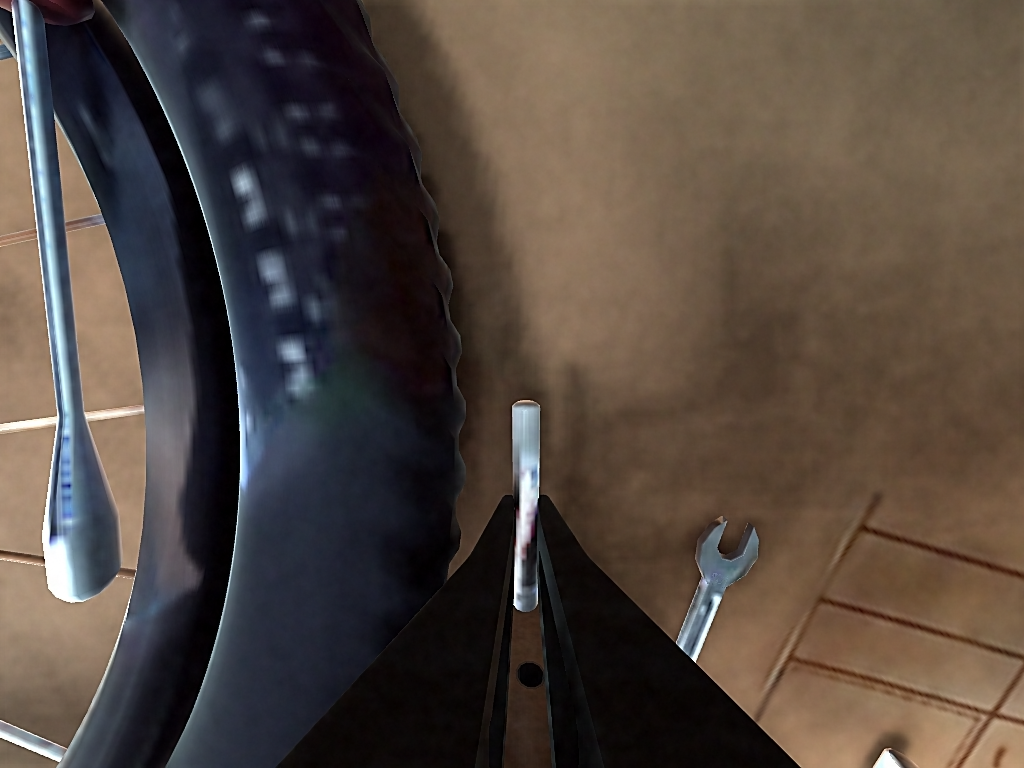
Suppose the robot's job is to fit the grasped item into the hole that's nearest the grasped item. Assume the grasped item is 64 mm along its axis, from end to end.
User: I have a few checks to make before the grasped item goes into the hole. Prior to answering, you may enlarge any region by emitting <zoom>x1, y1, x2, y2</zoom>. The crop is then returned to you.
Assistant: <zoom>370, 470, 640, 740</zoom>
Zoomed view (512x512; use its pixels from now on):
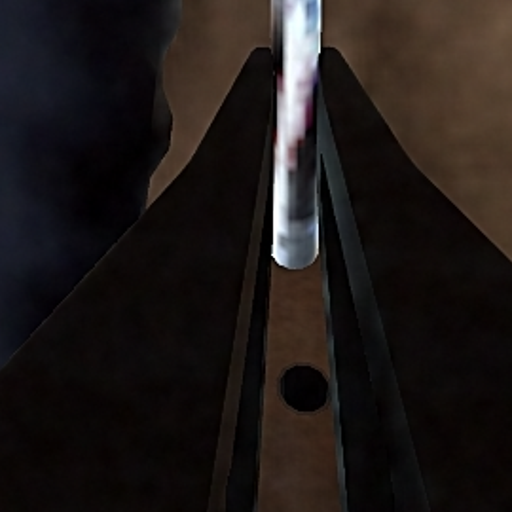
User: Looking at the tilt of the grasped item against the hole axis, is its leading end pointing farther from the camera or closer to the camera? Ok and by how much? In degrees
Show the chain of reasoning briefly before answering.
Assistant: If it were straight, the grasped item would be seen about 49° from end-on
It's seen about 45° from end-on
Its rear end leans 49 - 45 = 4° closer to the camera, so its leading end points farther from the camera
So: farther, 4 deg
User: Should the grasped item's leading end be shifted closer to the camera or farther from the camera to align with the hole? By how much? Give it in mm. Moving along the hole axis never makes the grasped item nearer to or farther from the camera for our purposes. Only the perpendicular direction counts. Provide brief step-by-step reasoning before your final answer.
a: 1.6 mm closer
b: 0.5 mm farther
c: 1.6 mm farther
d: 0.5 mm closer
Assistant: Leading end at (294, 255), hole at (304, 387)
Gap along the axis ≈ 22.7 mm
Pushed straight in, it lands at (284, 375)
Its miss has a component of 8.9 px farther from the camera
Scale that way ≈ 5.68 px/mm
Offset = 8.9 / 5.68 = 1.6 mm
So: a
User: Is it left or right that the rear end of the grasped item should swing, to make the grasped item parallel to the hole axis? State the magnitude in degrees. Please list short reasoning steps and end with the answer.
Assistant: Leading end at (294, 255)
30 mm back along its center line: (295, 89)
If it were straight, that would be at (308, 82)
The difference has a component of 12.4 px left
At about 6.62 px/mm, that's 12.4 / 6.62 = 1.9 mm
Its rear end leans asin(1.9 / 30) = 4° that way, so its leading end points right
So: right, 4 deg
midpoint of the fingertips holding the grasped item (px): (294, 78)
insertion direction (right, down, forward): [-0.07, 0.98, 0.17]
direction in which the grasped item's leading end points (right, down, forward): [0.01, 0.97, 0.24]
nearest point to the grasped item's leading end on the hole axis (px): (315, 265)
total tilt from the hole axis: 6 deg
